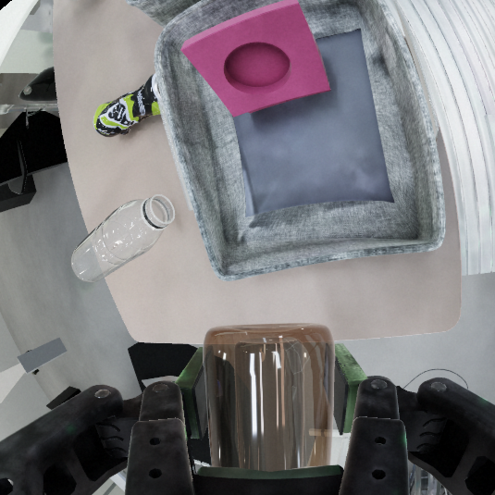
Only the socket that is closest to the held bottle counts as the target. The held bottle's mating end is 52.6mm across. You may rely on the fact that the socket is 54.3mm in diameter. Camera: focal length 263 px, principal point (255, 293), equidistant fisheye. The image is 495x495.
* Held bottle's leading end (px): (267, 324)
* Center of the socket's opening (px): (257, 69)
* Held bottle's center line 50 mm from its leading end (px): (270, 439)
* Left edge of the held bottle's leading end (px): (209, 326)
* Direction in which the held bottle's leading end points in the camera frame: [-0.03, -0.99, 0.10]
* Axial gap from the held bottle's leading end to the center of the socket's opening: 197.7 mm
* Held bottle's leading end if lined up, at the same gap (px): (260, 326)
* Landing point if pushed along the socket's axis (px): (261, 58)
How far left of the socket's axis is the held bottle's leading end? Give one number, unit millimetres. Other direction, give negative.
-3.2
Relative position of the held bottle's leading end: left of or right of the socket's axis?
Right
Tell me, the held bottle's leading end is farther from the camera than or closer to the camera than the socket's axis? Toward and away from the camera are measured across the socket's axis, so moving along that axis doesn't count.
Closer
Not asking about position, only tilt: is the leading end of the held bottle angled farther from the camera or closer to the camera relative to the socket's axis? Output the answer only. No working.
Closer
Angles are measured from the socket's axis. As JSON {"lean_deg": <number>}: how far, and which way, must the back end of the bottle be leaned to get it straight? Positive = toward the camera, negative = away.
{"lean_deg": 6.5}
